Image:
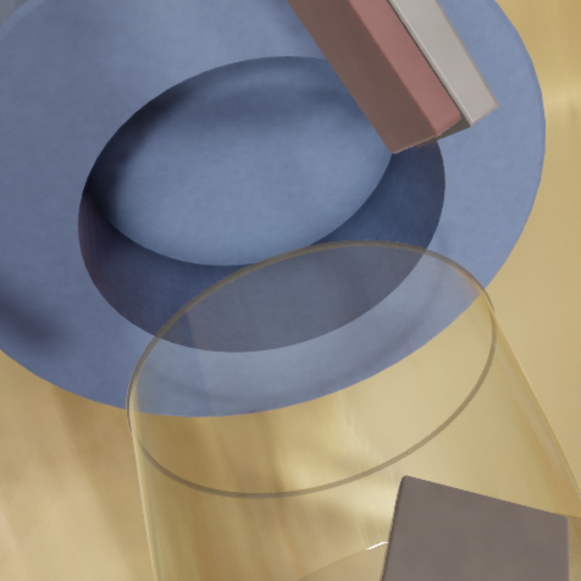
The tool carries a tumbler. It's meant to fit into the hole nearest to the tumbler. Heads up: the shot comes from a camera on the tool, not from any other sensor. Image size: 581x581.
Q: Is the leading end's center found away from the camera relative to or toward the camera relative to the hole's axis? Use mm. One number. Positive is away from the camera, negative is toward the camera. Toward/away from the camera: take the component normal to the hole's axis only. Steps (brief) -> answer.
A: Leading end at (323, 384), hole at (275, 225)
Gap along the axis ≈ 30.3 mm
Pushed straight in, it lands at (288, 282)
Its miss has a component of 58.6 px away from the camera
Scale that way ≈ 3.41 px/mm
Offset = 58.6 / 3.41 = 17.2 mm
Final answer: 17.2
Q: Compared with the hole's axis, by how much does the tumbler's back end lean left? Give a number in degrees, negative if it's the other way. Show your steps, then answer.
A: Leading end at (323, 384)
30 mm back along its center line: (366, 517)
If it were straight, that would be at (368, 516)
The difference has a component of 1.8 px left
At about 5.9 px/mm, that's 1.8 / 5.9 = 0.3 mm
Its back end leans asin(0.3 / 30) = 1° that way, so its leading end points right
Final answer: 1
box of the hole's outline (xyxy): [78, 56, 443, 352]
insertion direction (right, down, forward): [-0.32, -0.65, 0.69]
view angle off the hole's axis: 40°
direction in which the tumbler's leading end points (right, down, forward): [-0.31, -0.65, 0.69]
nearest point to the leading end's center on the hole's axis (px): (310, 327)
